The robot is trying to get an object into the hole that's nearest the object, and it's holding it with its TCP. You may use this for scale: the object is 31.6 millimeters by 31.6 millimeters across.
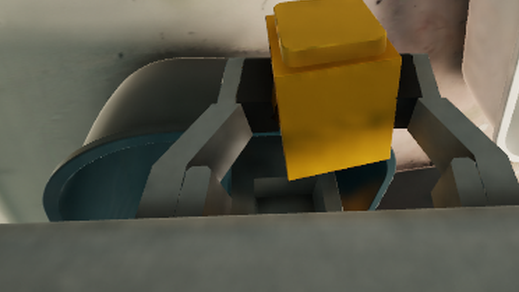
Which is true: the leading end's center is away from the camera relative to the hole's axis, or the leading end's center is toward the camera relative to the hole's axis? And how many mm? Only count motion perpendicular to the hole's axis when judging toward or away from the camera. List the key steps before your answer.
Leading end at (328, 130), hole at (291, 209)
Gap along the axis ≈ 64.3 mm
Pushed straight in, it lands at (295, 223)
Its miss has a component of 12.1 px toward the camera
Scale that way ≈ 2.22 px/mm
Offset = 12.1 / 2.22 = 5.5 mm
Answer: toward, 5.5 mm
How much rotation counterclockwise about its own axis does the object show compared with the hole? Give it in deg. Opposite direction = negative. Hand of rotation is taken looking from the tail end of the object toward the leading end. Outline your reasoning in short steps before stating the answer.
Across its leading end, its midline runs from (282, 139) to (372, 122)
Matched to the hole, that would run from (281, 138) to (373, 122)
So it's rolled about 1° counterclockwise
Answer: +1
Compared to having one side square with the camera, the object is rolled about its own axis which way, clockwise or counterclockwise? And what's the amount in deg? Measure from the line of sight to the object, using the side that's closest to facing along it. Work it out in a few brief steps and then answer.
Across its leading end, its midline runs from (282, 139) to (372, 122)
Square to the camera, that would run from (281, 132) to (375, 129)
So it's rolled about 12° counterclockwise
Answer: counterclockwise, 12°
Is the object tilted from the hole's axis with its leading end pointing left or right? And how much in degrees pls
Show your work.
Leading end at (328, 130)
30 mm back along its center line: (326, 58)
If it were straight, that would be at (352, 63)
The difference has a component of 26.0 px left
At about 3.46 px/mm, that's 26.0 / 3.46 = 7.5 mm
Its tail end leans asin(7.5 / 30) = 14° that way, so its leading end points right
Answer: right, 14°
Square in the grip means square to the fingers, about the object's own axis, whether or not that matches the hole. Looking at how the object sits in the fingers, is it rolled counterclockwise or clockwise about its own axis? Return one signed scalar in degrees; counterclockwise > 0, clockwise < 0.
+12
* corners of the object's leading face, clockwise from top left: (277, 107), (359, 92), (390, 159), (288, 181)
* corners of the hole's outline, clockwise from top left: (254, 178), (319, 175), (332, 243), (255, 252)
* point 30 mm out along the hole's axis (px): (303, 171)
